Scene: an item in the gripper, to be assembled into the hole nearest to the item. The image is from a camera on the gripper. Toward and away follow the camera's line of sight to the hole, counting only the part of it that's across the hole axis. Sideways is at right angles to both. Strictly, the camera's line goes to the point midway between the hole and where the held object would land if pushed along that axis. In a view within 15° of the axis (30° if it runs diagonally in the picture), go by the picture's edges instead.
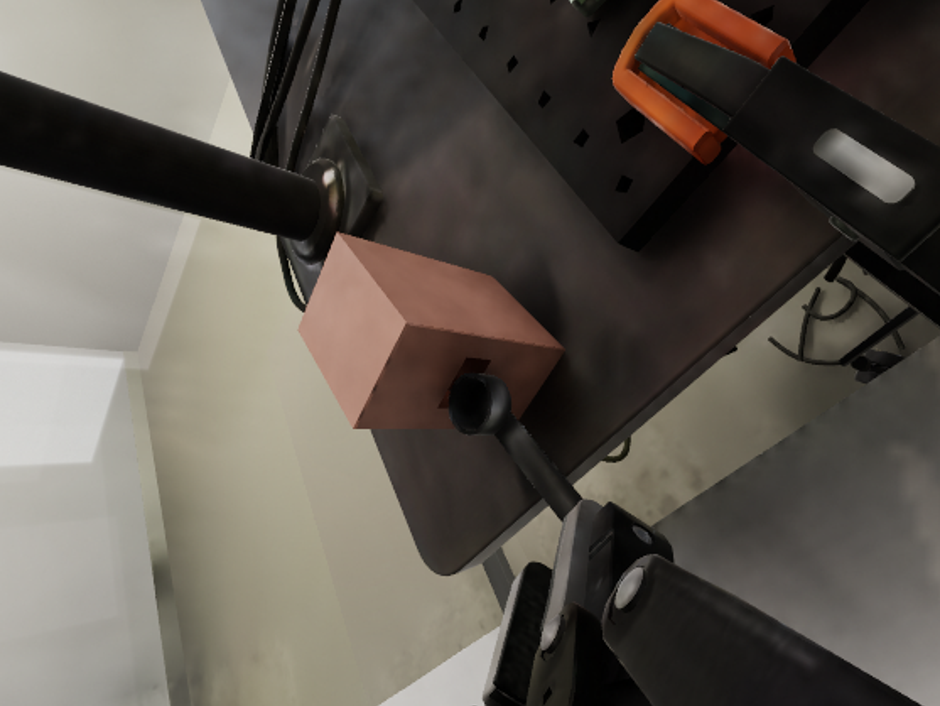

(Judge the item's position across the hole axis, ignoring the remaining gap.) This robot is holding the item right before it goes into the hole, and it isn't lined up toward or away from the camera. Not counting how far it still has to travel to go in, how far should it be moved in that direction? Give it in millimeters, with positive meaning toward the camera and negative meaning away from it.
-2 mm
